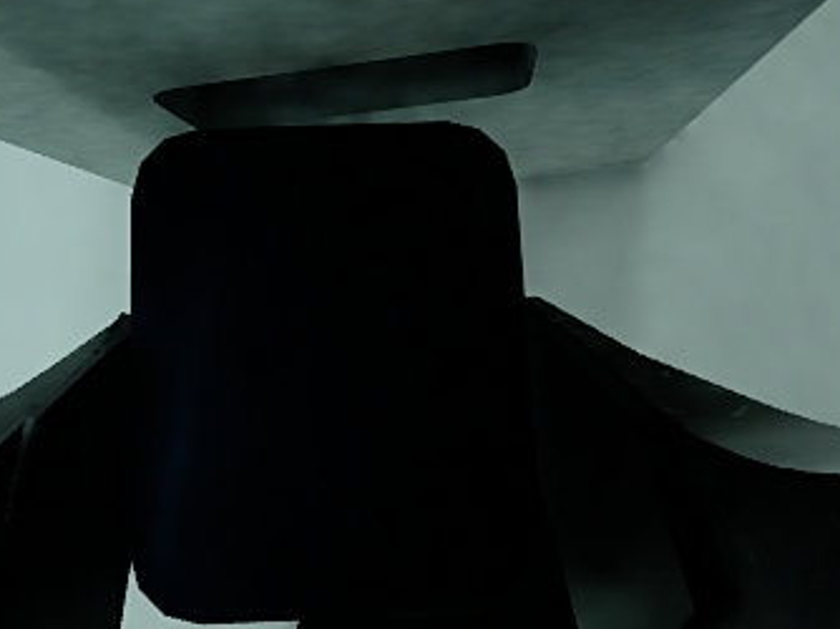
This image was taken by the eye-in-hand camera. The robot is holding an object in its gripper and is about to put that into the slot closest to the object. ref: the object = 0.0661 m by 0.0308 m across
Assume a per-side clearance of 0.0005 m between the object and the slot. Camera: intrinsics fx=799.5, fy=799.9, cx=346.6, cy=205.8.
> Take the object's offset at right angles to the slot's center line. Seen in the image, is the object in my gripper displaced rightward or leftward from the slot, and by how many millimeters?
Leftward, 5.3 mm
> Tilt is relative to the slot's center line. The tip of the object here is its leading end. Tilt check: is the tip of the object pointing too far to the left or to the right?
right
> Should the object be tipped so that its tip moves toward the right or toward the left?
Its tip should move toward the left.
